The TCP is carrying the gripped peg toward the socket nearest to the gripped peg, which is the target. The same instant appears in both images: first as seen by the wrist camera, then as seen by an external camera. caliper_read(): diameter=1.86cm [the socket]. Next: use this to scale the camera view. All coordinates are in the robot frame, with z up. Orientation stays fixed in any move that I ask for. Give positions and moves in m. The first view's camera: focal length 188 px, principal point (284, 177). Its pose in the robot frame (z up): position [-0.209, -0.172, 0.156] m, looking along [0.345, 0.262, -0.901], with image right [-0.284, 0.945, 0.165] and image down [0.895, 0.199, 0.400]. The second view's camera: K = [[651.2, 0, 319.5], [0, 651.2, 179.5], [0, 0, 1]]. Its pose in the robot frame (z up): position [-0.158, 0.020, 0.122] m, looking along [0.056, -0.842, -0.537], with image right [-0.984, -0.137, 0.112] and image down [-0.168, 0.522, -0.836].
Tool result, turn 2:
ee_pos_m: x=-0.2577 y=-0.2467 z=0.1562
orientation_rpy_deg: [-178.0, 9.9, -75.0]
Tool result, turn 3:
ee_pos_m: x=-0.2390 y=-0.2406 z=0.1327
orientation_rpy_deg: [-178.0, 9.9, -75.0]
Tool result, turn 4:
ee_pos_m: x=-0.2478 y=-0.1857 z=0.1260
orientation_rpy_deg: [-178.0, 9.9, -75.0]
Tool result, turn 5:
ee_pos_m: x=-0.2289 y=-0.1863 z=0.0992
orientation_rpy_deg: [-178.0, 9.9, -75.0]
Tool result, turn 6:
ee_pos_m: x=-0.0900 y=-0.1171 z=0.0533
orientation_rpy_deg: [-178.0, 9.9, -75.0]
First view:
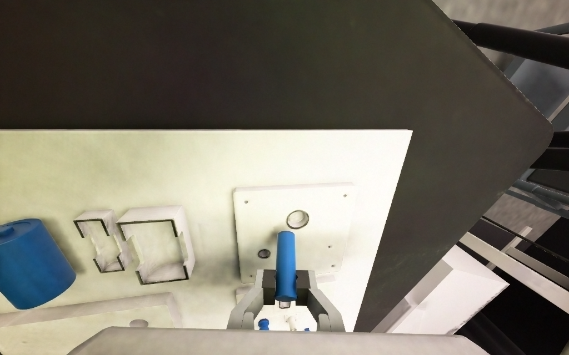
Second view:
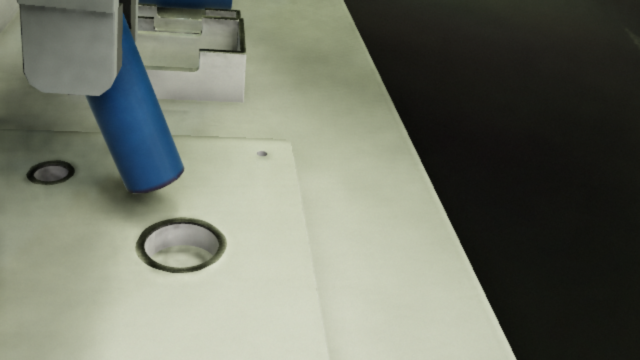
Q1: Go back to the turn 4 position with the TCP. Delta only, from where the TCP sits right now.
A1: x=-0.1578 y=-0.0686 z=0.0727

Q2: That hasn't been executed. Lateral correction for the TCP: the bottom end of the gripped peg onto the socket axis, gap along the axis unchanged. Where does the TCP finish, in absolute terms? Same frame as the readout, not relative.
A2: x=-0.1002 y=-0.1068 z=0.0533
